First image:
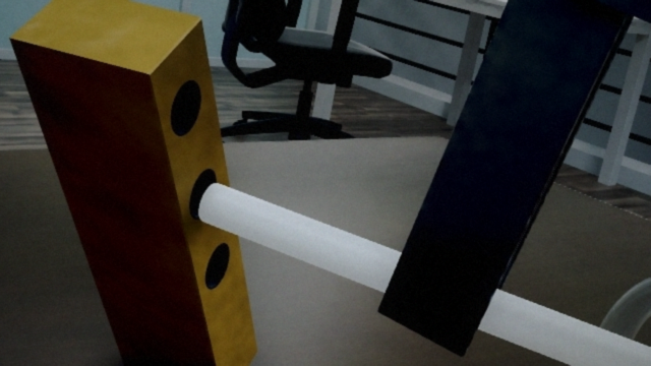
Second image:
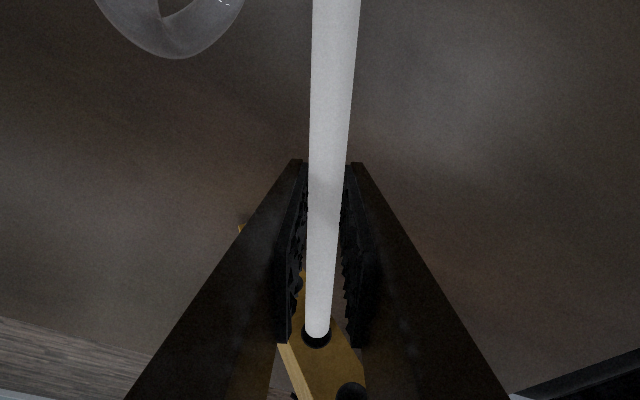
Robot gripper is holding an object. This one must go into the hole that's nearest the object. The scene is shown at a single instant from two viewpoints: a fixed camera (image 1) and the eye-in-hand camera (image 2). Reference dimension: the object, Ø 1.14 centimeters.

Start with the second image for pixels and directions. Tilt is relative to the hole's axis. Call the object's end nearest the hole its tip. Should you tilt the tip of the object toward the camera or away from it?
away
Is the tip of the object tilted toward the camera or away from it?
toward
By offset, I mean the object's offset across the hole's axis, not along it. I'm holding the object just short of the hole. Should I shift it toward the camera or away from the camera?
I should shift it toward the camera.
